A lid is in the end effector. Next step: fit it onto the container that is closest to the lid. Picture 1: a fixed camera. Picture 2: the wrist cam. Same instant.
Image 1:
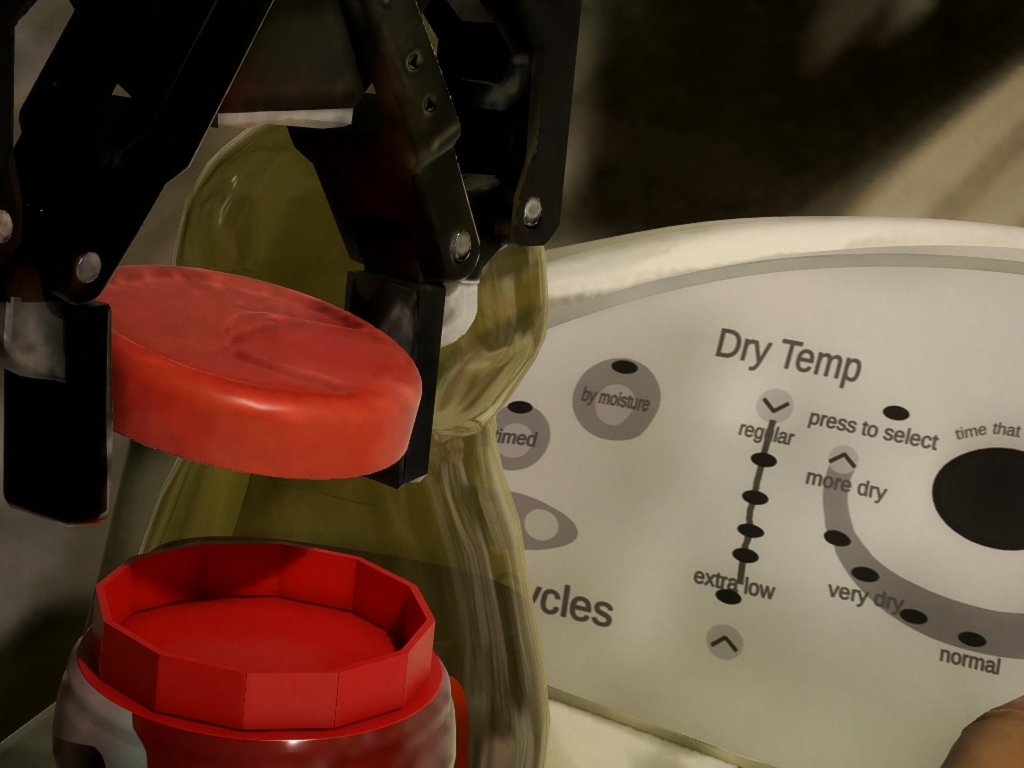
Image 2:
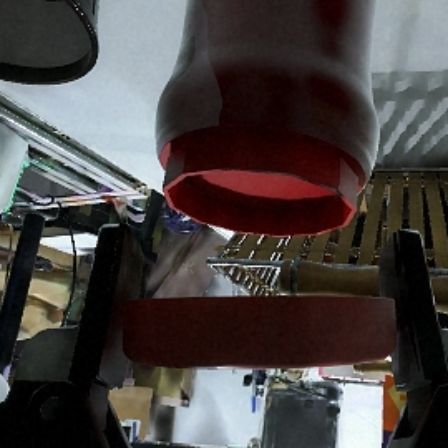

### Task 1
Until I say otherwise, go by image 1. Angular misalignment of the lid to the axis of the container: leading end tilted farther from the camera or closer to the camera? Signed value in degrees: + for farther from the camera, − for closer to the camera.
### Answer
+2
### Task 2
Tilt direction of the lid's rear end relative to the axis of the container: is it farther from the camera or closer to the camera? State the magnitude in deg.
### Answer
2° closer
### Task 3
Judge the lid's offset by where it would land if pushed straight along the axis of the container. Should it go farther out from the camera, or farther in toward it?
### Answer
Farther in toward the camera, 16.1 mm.
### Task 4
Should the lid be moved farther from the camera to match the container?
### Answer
No
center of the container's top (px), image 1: (265, 602)
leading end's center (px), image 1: (226, 400)
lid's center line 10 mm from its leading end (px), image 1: (239, 348)
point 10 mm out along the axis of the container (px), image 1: (269, 548)
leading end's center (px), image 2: (261, 300)
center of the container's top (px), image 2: (259, 208)
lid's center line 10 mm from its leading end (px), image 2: (261, 341)
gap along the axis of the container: 30.6 mm
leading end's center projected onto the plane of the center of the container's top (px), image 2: (272, 187)
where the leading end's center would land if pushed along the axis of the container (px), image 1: (215, 563)
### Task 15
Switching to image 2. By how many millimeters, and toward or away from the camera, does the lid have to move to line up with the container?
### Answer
18.3 mm away from the camera.
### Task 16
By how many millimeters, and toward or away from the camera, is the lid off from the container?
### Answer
18.3 mm toward the camera.
